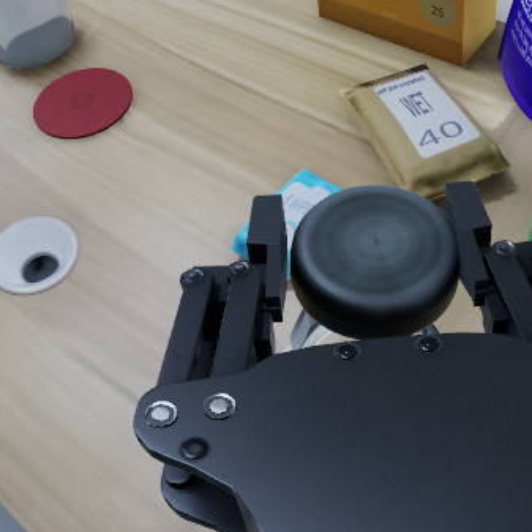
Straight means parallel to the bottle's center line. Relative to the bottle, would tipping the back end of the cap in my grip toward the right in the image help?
No
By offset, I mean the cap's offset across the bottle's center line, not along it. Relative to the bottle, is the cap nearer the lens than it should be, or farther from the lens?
Farther
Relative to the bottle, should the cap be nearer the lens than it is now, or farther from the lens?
Nearer
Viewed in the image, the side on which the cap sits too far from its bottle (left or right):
Right
